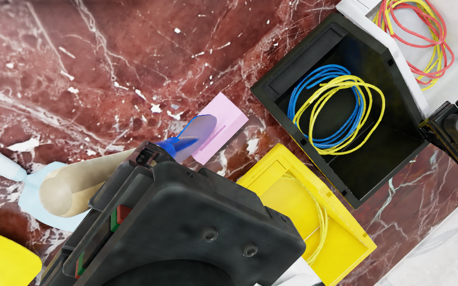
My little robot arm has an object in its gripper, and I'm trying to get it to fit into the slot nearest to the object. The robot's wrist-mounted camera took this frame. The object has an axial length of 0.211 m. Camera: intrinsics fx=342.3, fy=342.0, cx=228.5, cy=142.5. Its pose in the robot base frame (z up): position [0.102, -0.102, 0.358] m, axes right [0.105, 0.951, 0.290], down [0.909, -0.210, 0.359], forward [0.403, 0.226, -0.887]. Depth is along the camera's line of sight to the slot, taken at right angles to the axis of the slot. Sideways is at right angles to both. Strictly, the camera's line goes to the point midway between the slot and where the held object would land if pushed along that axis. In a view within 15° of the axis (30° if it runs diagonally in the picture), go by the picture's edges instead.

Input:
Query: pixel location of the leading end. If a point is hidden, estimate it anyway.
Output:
(208, 136)
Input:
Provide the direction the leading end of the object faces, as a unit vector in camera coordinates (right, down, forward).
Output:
[0.25, -0.11, 0.96]
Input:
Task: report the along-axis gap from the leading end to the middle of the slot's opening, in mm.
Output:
10 mm
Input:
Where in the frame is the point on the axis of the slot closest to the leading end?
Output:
(208, 134)
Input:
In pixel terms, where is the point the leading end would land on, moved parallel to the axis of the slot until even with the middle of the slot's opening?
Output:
(212, 139)
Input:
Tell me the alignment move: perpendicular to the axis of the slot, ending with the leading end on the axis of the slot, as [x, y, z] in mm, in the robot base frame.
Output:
[-1.4, 0.5, -1.3]
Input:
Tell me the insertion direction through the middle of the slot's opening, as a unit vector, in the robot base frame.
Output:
[0.68, 0.48, -0.55]
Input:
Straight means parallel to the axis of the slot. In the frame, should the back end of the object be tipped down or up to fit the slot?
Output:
up
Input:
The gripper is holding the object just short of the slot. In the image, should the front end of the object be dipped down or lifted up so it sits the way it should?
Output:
down
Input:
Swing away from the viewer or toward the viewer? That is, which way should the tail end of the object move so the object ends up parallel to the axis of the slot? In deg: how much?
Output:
Away, 22°
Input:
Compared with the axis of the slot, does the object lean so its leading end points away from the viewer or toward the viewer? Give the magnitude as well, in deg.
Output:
Away, 22°
